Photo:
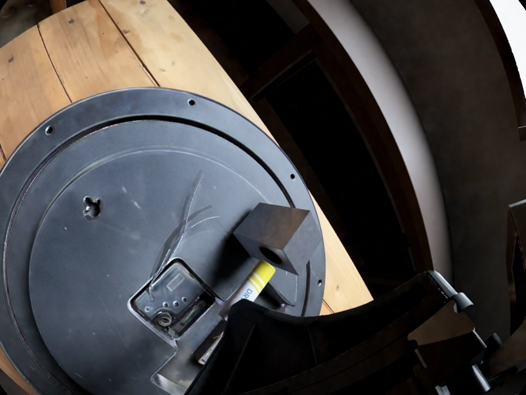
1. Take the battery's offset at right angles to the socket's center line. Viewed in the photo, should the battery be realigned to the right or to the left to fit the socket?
Left
